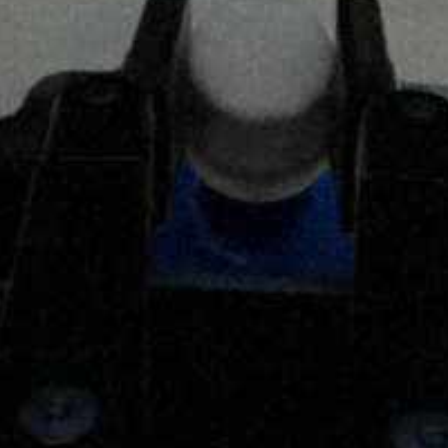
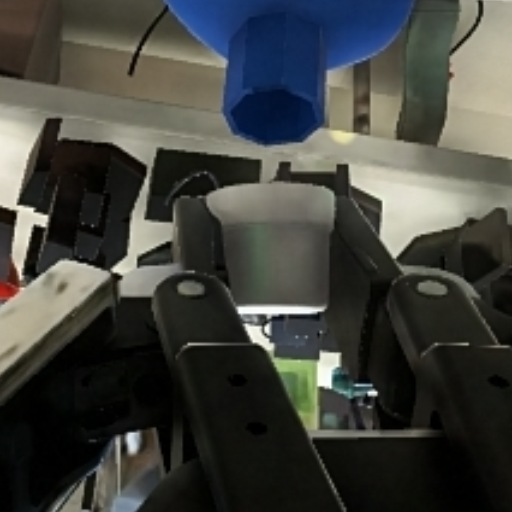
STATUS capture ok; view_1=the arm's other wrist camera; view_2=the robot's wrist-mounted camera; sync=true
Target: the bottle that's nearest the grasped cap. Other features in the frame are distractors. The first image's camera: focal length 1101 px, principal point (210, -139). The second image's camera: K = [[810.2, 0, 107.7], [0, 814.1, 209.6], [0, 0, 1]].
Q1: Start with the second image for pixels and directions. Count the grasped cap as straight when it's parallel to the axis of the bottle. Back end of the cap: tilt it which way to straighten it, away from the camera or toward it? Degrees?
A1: Toward the camera, 20°
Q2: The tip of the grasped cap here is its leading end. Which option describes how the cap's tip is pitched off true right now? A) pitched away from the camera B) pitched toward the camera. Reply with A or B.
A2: B
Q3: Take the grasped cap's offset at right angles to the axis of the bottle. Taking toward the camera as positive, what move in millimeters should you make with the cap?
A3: 10.2 mm
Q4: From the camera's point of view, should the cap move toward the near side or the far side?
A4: Toward the near side.
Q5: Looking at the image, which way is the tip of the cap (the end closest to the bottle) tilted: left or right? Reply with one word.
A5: left
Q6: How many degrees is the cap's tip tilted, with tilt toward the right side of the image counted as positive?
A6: -5°
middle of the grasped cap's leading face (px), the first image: (258, 127)
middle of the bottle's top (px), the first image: (254, 198)
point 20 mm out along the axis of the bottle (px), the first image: (272, 189)
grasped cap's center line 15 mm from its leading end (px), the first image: (259, 81)
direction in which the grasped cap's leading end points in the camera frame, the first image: [0.01, 0.65, 0.76]
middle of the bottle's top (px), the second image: (273, 116)
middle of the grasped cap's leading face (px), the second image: (269, 195)
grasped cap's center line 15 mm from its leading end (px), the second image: (270, 270)
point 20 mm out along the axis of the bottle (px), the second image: (267, 202)
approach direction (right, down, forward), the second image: [0.15, -0.85, 0.50]
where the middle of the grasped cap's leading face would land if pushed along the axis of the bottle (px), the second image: (272, 146)
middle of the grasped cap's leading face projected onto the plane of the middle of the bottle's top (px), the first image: (248, 136)
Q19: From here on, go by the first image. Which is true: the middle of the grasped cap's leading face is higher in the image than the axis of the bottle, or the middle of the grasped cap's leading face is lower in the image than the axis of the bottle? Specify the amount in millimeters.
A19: 10.2 mm higher
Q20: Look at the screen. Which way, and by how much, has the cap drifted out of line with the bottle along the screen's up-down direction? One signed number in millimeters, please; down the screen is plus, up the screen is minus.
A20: -10.2 mm
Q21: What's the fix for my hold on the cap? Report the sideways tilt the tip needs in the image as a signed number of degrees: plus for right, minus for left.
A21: -6°
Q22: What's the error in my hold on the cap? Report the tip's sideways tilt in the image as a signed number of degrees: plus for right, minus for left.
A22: 6°
